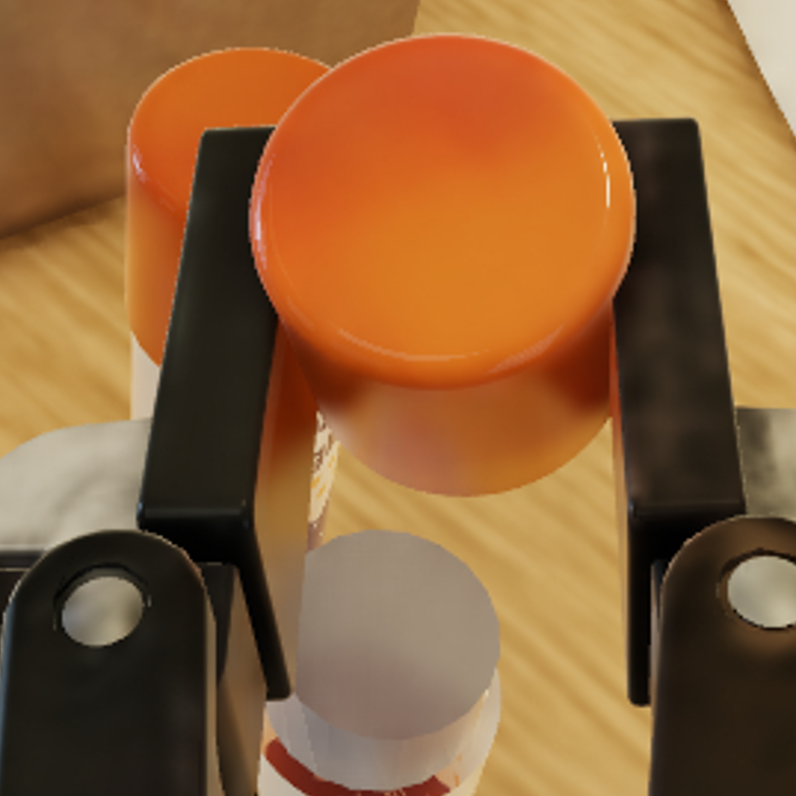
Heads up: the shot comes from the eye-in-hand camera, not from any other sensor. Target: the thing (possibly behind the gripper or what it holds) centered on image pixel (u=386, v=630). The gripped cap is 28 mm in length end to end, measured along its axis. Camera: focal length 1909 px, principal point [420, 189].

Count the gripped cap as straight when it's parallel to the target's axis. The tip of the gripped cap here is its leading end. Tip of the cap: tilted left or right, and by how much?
Right by 8°
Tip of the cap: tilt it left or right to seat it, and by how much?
Left by 8°
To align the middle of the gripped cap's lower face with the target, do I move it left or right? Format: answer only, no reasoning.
left
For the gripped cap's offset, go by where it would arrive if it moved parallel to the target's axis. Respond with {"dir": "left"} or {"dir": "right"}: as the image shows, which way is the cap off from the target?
{"dir": "right"}
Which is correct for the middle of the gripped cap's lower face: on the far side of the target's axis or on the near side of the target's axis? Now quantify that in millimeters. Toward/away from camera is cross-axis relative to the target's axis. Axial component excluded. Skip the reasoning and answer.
7 mm to the far side
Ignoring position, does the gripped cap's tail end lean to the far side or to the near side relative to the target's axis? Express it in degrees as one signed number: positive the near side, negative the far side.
19
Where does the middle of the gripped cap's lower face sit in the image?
[466, 336]
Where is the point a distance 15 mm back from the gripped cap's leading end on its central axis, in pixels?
[454, 266]
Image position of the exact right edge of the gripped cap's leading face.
[630, 367]
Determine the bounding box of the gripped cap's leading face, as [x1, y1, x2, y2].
[303, 185, 632, 498]
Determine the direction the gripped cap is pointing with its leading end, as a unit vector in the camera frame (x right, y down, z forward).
[0.08, 0.41, 0.91]
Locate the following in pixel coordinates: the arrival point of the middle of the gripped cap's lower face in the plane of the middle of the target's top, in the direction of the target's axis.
[412, 565]
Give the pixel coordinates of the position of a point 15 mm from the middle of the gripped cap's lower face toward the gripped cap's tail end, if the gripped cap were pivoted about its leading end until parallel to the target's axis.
[495, 216]
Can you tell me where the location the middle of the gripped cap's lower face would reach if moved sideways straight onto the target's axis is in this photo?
[437, 406]
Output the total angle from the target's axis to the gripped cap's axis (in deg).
20
